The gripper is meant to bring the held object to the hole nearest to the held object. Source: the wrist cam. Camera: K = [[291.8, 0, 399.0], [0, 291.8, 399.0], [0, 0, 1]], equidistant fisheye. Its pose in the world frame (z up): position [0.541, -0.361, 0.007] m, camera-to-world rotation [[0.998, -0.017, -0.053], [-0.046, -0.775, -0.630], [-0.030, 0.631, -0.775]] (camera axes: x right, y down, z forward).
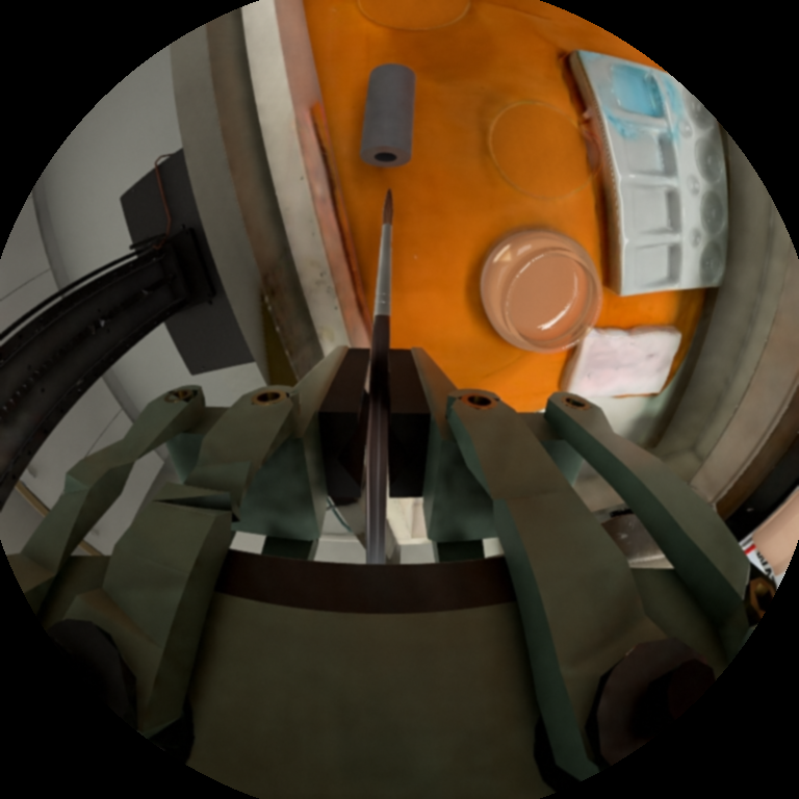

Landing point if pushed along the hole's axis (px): (391, 161)
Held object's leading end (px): (389, 188)

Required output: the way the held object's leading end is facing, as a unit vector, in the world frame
[0.06, 0.84, -0.54]

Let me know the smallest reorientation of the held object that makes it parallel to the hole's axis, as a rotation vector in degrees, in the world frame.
[13, -1, -1]
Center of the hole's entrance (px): (385, 157)
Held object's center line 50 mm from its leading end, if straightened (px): (383, 305)

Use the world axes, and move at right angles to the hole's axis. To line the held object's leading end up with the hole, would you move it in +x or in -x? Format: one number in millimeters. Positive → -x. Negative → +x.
2.1
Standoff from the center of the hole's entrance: 13.2 mm

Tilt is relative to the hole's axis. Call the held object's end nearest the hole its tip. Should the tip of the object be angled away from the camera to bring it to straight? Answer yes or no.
no
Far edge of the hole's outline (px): (385, 161)

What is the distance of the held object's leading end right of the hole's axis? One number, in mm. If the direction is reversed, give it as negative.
2.5

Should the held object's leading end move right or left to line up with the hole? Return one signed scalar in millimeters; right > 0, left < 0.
-2.5

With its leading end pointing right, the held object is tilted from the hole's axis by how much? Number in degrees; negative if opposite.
0.3

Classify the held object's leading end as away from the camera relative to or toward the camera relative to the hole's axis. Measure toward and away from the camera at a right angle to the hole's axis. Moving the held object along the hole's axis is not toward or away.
Away

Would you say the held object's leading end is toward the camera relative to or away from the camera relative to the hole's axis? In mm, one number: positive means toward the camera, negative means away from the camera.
-3.6
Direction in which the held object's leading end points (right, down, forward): [0.04, -0.99, -0.11]
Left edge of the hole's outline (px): (374, 156)
